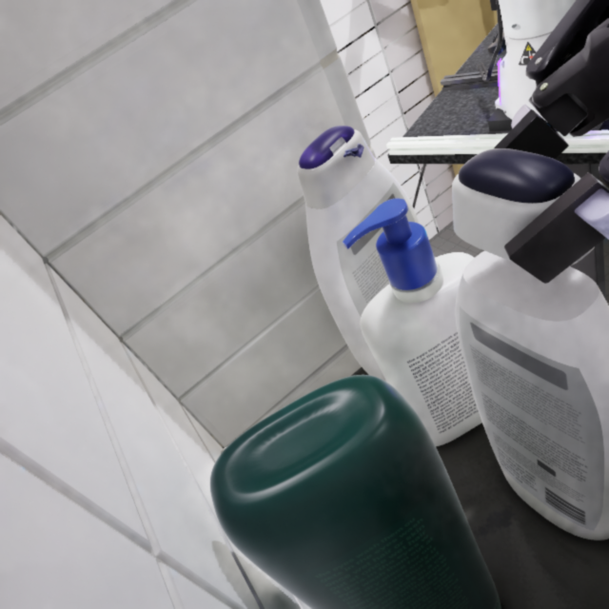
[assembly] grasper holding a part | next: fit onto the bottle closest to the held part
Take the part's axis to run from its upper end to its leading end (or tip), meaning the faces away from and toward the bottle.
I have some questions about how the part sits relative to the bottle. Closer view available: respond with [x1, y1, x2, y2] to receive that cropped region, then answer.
[309, 70, 609, 370]
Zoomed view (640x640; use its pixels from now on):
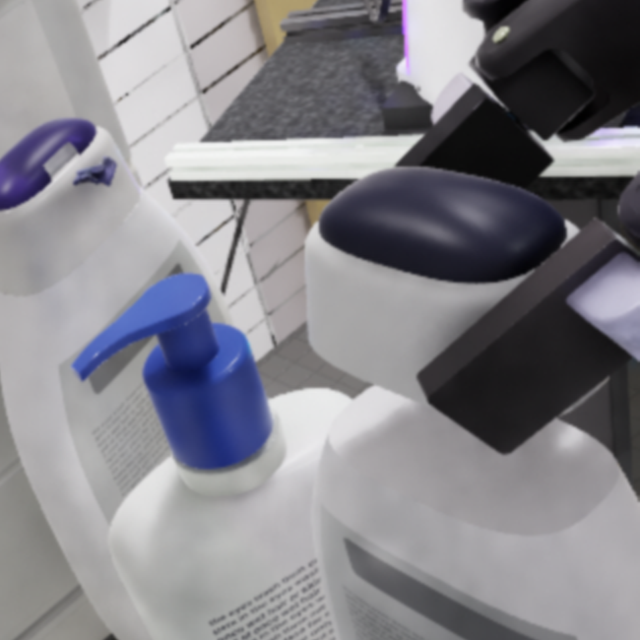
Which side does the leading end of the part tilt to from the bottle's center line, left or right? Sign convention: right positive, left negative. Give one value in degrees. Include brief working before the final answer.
Leading end at (449, 344)
30 mm back along its center line: (432, 210)
If it were straight, that would be at (426, 214)
The difference has a component of 6.5 px right
At about 6.18 px/mm, that's 6.5 / 6.18 = 1.1 mm
Its upper end leans asin(1.1 / 30) = 2° that way, so its leading end points left
So: -2
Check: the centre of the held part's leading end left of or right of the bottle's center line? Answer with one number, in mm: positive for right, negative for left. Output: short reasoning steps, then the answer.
Leading end at (449, 344), bottle at (462, 449)
Gap along the axis ≈ 26.4 mm
Pushed straight on, it lands at (466, 442)
Its miss has a component of 5.5 px right
Scale that way ≈ 5.24 px/mm
Offset = 5.5 / 5.24 = 1.0 mm
So: 1.0
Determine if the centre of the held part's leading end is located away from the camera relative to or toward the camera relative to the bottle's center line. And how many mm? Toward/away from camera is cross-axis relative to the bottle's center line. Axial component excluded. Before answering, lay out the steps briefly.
Leading end at (449, 344), bottle at (462, 449)
Gap along the axis ≈ 26.4 mm
Pushed straight on, it lands at (466, 442)
Its miss has a component of 5.8 px away from the camera
Scale that way ≈ 3.33 px/mm
Offset = 5.8 / 3.33 = 1.7 mm
So: Away, 1.7 mm
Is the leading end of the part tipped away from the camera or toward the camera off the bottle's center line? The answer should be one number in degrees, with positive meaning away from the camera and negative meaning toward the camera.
-2
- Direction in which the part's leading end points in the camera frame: [0.35, 0.71, 0.61]
